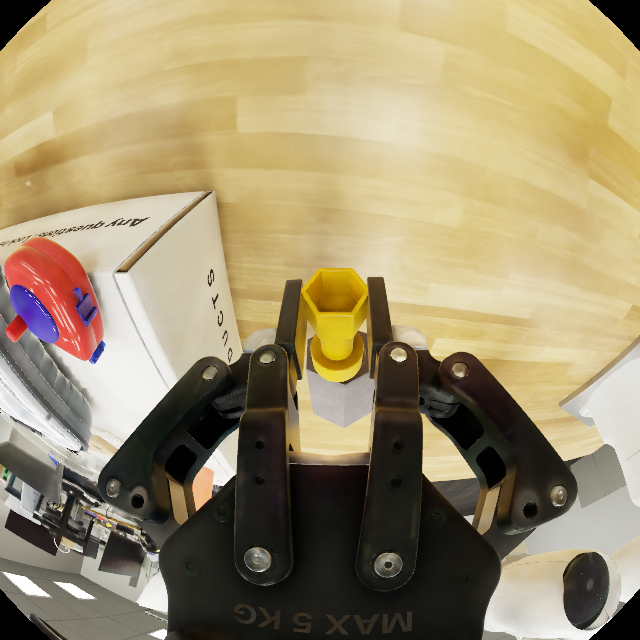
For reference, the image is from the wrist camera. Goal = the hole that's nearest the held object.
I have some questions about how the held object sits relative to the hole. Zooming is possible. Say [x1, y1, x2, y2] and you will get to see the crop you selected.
[170, 140, 450, 420]
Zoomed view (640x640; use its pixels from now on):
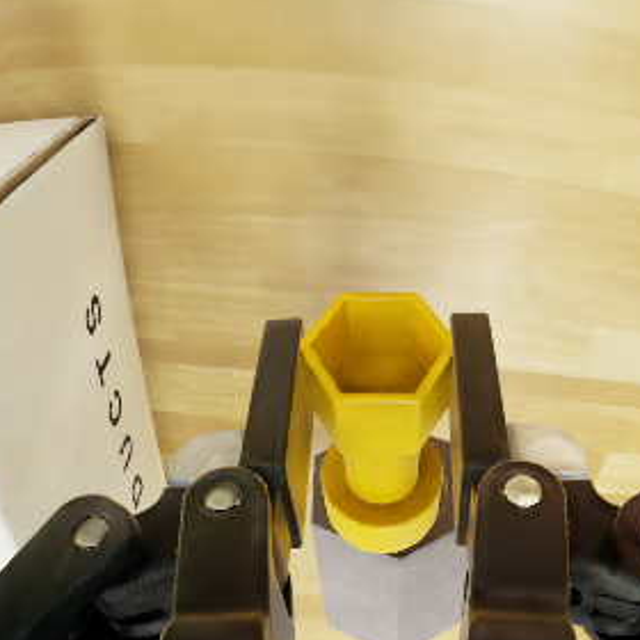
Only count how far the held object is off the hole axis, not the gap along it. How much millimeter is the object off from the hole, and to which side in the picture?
3 mm to the left
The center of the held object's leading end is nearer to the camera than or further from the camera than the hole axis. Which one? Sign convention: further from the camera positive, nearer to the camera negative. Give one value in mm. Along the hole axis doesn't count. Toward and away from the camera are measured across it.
-13
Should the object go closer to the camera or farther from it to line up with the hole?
Farther
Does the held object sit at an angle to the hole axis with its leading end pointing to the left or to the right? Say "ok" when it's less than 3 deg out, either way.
ok
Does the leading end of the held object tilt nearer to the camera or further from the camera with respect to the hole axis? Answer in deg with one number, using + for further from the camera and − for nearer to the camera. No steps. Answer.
16
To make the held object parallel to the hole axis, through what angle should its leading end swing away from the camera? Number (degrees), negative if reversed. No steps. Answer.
-16
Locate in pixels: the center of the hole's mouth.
[393, 484]
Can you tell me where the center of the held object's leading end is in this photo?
[382, 501]
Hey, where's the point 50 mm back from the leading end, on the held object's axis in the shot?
[379, 392]
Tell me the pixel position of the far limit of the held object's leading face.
[381, 453]
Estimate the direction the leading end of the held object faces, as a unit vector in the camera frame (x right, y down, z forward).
[0.06, 0.54, 0.84]
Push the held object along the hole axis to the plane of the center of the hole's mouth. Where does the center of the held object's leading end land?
[382, 519]
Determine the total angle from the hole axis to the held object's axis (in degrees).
16 deg
